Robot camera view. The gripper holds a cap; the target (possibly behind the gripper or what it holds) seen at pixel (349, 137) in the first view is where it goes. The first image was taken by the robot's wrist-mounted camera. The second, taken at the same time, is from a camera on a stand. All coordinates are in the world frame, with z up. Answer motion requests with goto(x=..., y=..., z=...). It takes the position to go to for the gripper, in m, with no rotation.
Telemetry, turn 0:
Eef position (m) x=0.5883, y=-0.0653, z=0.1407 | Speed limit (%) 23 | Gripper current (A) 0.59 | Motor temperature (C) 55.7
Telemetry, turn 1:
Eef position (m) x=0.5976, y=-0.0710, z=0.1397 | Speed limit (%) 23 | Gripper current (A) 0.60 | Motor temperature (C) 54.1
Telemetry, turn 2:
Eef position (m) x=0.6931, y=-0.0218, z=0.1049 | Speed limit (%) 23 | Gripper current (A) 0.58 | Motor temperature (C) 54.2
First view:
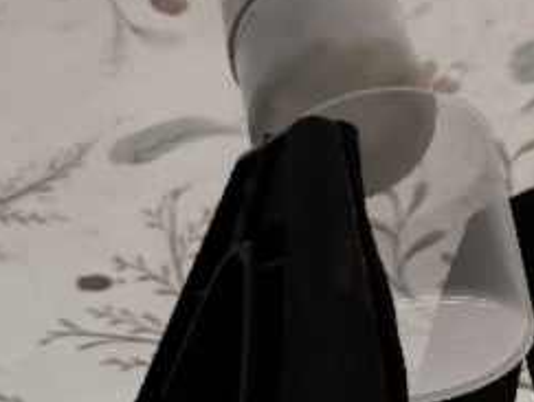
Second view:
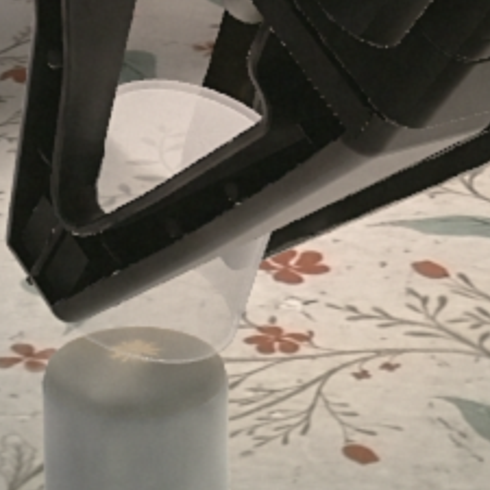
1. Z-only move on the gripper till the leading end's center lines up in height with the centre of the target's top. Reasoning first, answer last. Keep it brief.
Now at x=0.6931, y=-0.0218, z=0.1049
Move by x=0.0000, y=0.0000, z=-0.0059
x: 0.6931 + 0.0000 = 0.6931
y: -0.0218 + 0.0000 = -0.0218
z: 0.1049 - 0.0059 = 0.0990
Answer: goto(x=0.6931, y=-0.0218, z=0.0990)
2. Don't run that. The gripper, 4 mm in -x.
goto(x=0.6891, y=-0.0218, z=0.1049)
